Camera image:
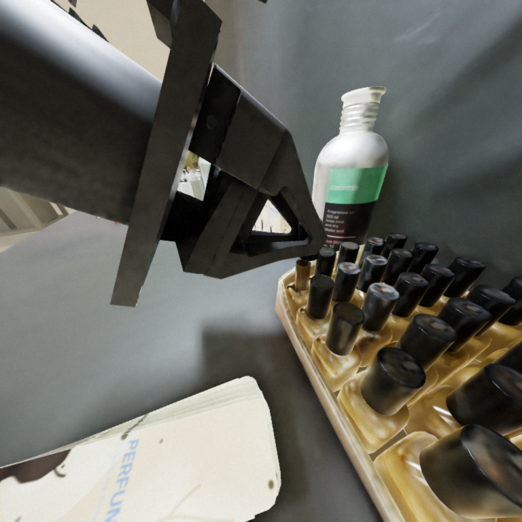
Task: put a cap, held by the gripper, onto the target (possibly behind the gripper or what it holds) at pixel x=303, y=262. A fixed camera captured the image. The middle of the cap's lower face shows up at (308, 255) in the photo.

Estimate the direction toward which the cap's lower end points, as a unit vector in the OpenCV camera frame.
[0.13, 0.81, 0.57]

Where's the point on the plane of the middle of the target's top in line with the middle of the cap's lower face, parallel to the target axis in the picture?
(308, 262)

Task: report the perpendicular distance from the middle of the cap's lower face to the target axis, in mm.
4
